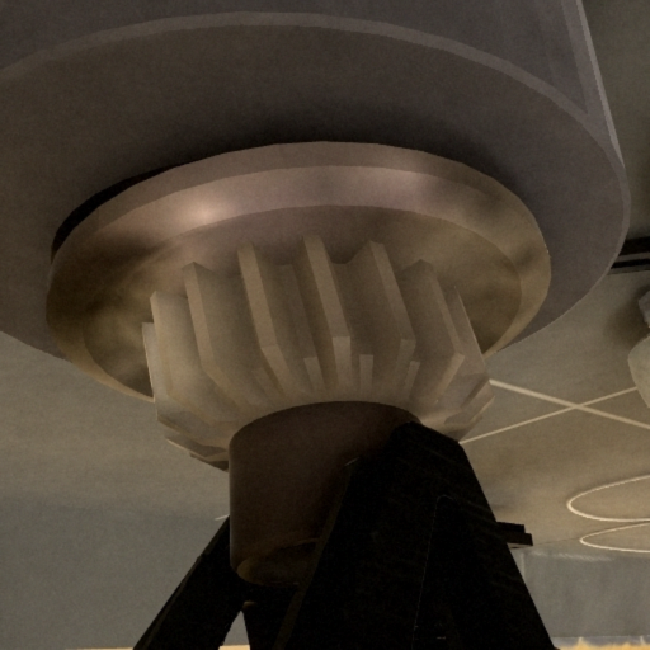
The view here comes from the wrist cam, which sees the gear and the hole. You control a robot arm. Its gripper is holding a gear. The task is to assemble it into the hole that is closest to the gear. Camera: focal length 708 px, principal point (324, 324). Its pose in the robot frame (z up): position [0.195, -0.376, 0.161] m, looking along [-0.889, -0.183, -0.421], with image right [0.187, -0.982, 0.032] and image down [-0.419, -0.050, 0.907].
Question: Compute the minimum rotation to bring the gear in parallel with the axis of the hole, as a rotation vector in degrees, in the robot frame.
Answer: [-4, -5, 0]
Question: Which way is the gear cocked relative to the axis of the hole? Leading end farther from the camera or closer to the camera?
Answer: farther
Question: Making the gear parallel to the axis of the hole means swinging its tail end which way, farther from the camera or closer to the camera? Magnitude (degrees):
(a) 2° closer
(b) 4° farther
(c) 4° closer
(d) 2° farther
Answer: b
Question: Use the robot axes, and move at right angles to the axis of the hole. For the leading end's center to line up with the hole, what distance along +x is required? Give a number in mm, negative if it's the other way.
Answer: -15.3
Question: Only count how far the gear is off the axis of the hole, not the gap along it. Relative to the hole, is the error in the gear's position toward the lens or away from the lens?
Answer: Toward the lens
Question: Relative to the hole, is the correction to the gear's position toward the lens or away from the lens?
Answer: Away from the lens
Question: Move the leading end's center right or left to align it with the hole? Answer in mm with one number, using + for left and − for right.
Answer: 4.3
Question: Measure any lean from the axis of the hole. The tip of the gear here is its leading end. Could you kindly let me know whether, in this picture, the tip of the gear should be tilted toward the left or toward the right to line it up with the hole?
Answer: The tip should be tilted toward the right.
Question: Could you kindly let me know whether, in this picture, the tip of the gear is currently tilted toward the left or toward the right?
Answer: The tip is tilted toward the left.
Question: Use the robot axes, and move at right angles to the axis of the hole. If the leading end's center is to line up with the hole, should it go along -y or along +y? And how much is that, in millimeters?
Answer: 2.0 mm +y
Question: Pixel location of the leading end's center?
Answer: (302, 295)
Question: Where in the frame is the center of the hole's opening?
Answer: (278, 285)
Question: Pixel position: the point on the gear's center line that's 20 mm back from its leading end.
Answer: (314, 402)
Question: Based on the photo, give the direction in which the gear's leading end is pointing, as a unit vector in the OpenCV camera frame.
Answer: [-0.11, -0.87, 0.48]
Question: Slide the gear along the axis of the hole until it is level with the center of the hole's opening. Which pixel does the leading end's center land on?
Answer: (301, 246)
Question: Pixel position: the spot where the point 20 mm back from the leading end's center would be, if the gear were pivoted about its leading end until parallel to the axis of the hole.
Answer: (304, 406)
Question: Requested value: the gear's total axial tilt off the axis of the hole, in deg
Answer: 6
